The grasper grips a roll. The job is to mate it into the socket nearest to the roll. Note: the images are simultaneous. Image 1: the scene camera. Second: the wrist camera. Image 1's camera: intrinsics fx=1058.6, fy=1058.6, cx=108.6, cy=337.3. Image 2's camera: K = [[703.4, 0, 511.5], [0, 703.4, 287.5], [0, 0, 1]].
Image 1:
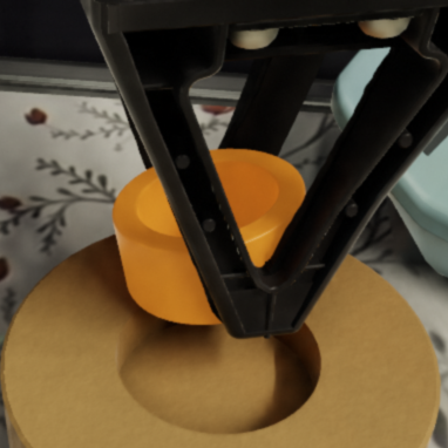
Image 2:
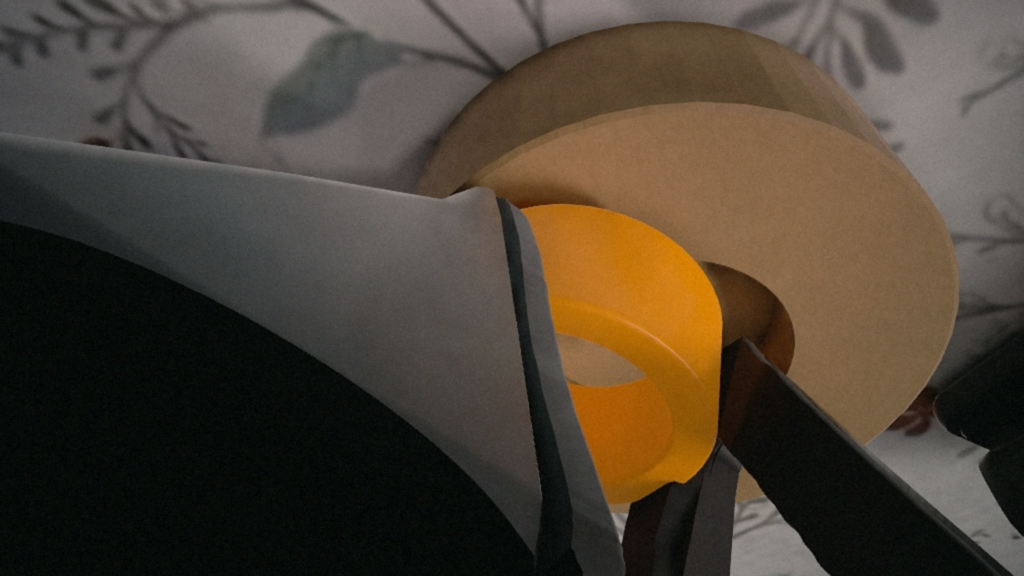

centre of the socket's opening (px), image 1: (217, 354)
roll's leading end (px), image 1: (218, 268)
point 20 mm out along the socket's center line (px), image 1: (223, 280)
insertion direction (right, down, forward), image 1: [0.02, 0.70, 0.71]
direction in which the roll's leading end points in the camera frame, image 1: [0.19, 0.77, 0.60]
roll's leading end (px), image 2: (578, 317)
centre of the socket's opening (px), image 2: (660, 361)
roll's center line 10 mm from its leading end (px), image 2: (565, 369)
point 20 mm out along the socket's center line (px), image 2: (678, 467)
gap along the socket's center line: 0.005 m
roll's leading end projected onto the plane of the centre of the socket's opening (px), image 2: (577, 292)
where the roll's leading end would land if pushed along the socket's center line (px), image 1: (216, 287)
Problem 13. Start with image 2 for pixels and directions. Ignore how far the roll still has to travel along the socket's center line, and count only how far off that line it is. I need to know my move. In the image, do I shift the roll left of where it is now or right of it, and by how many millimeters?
Right of it, 11 mm
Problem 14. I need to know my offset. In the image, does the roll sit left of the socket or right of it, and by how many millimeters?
Left of it, 11 mm
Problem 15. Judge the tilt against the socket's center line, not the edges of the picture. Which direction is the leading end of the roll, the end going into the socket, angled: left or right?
right
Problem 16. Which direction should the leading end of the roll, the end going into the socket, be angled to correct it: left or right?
left
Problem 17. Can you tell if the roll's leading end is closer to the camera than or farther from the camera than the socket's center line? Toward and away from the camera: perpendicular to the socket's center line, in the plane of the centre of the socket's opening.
closer
